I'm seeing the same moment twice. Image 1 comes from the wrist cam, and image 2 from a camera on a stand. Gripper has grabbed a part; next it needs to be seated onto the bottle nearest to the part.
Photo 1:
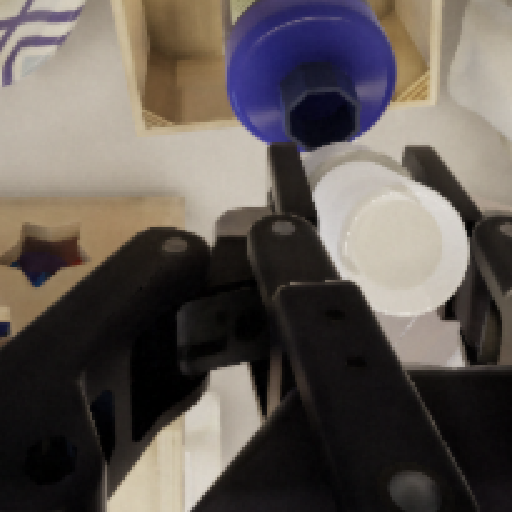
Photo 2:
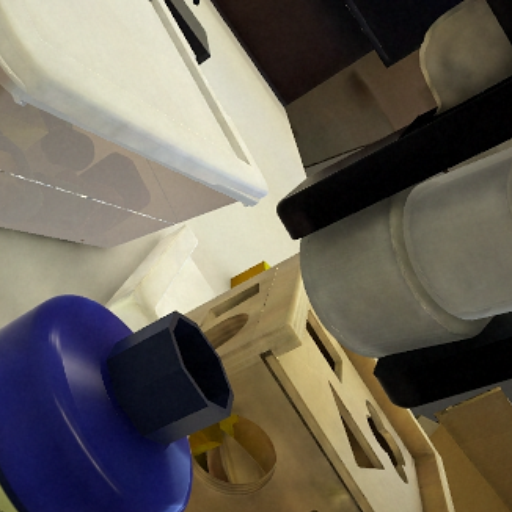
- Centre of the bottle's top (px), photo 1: (323, 120)
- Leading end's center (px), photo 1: (345, 201)
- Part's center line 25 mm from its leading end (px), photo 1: (369, 221)
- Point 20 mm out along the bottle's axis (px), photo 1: (335, 165)
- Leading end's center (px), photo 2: (357, 278)
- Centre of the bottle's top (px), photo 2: (202, 362)
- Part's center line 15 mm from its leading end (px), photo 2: (438, 253)
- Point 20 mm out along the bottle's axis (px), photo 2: (299, 313)
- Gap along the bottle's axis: 31.1 mm
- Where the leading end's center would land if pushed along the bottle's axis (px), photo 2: (203, 356)
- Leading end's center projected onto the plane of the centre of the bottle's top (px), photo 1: (323, 127)

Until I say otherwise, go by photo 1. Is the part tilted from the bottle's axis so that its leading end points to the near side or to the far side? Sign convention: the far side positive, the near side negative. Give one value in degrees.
30

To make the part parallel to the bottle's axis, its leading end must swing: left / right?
Right

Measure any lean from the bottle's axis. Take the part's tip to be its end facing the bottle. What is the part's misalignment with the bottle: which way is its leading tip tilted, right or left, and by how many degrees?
Left, 8 degrees

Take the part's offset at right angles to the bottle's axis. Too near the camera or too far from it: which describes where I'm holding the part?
Too far from it.

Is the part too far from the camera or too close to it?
Too far from the camera, by 2.1 mm.

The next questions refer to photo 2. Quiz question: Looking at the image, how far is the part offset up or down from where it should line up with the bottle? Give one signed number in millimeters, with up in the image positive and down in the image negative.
+0.9 mm

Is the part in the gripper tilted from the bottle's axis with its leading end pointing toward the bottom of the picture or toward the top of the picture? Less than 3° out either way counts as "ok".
Up
